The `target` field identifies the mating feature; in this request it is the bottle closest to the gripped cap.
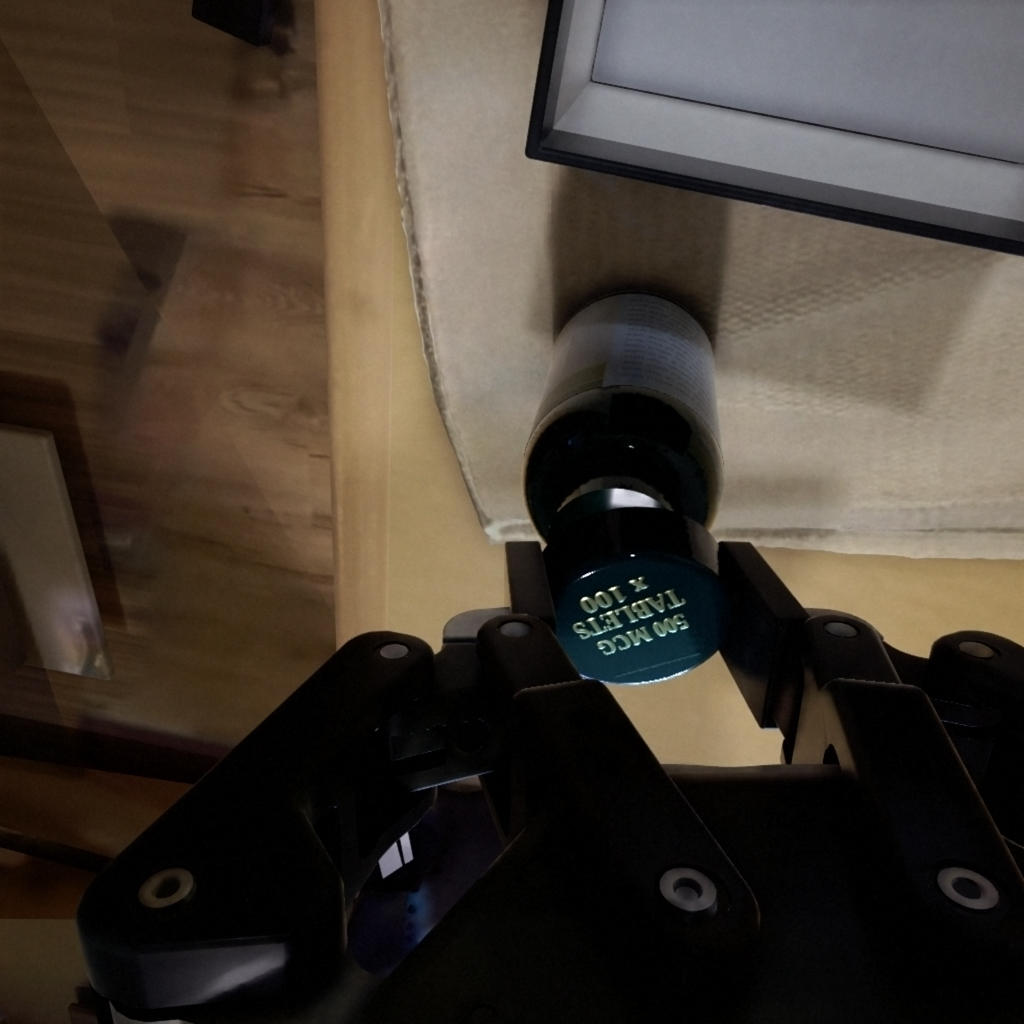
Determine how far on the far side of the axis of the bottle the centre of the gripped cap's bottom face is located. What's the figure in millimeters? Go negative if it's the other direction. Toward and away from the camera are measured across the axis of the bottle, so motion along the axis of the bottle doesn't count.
-0.1
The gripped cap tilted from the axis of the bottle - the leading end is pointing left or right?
Left
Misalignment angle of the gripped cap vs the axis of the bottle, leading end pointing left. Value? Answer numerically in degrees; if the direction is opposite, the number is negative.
8
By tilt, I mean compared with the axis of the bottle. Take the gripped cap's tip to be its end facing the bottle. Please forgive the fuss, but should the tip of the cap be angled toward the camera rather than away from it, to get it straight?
No
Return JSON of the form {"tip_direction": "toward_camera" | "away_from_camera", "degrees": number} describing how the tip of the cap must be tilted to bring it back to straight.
{"tip_direction": "away_from_camera", "degrees": 7}
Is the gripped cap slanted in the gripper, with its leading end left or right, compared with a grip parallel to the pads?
Right
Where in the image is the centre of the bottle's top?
(615, 546)
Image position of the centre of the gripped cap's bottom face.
(628, 576)
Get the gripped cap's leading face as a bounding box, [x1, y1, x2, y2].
[534, 504, 723, 637]
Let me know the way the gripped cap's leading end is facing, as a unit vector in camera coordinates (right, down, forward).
[0.01, -0.65, 0.76]
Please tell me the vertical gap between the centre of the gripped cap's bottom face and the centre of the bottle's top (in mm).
10.3 mm
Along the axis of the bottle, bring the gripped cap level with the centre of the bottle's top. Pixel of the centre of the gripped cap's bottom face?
(630, 547)
